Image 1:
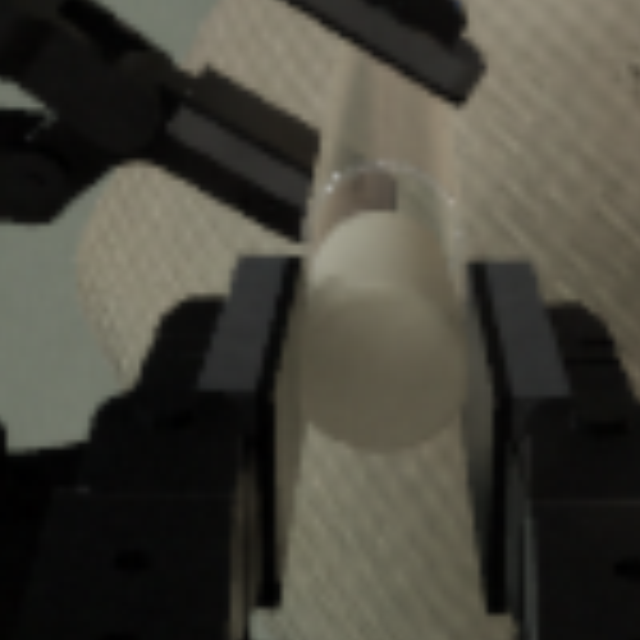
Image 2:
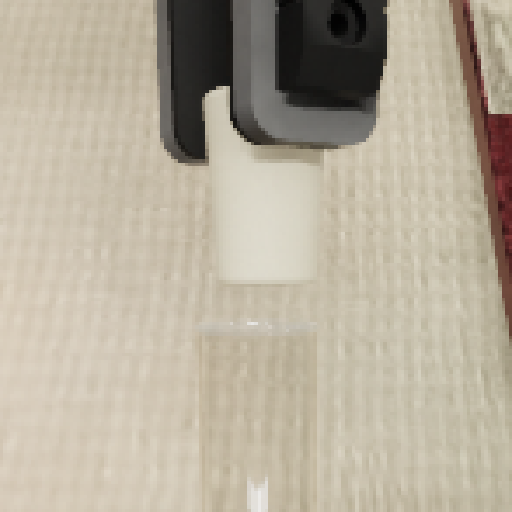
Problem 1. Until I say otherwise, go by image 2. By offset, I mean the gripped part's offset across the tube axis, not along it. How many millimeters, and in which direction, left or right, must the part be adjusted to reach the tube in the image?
1.8 mm, left

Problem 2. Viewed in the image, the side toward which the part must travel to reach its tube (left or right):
Left

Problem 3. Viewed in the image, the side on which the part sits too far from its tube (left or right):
Right
